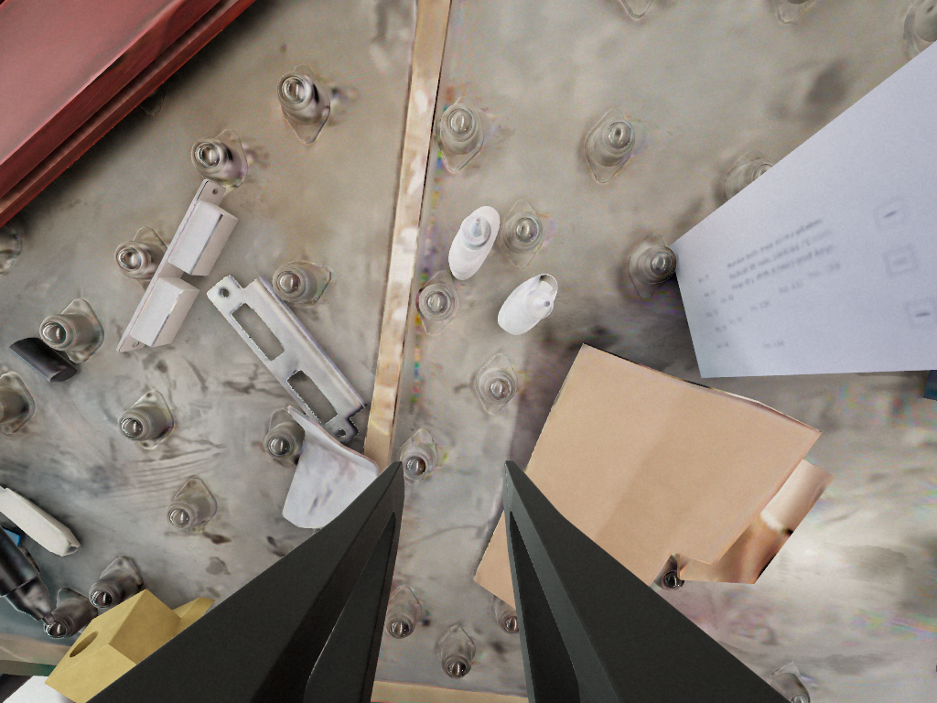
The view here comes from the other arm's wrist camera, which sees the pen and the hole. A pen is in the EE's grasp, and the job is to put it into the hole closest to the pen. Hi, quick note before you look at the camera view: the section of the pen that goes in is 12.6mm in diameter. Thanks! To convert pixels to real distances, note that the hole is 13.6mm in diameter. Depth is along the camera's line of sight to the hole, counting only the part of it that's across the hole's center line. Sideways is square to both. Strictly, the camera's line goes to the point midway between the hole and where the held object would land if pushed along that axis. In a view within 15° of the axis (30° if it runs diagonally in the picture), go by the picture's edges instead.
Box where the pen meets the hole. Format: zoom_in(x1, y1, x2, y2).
zoom_in(0, 500, 170, 670)
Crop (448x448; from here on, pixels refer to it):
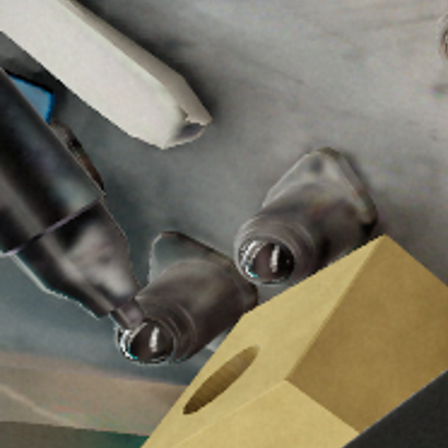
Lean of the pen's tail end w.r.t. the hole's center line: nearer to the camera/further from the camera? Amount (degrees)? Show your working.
If it were straight, the pen would be seen about 72° from end-on
It's seen about 85° from end-on
Its tail end leans 85 - 72 = 13° further from the camera, so its leading end points nearer to the camera
Final answer: 13° further
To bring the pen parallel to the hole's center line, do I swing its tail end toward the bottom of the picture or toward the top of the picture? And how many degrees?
9° down
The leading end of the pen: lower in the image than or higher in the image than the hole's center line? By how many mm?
0.7 mm lower
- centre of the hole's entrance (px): (222, 378)
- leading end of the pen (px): (138, 326)
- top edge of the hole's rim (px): (259, 344)
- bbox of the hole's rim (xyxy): [183, 344, 260, 415]
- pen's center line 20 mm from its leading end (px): (83, 260)
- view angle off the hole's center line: 68°
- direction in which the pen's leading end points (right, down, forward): [0.51, 0.86, 0.10]
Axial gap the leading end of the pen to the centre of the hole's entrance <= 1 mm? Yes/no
no
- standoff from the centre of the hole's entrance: 22.9 mm
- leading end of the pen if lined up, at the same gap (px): (145, 324)
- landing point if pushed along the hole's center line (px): (215, 380)
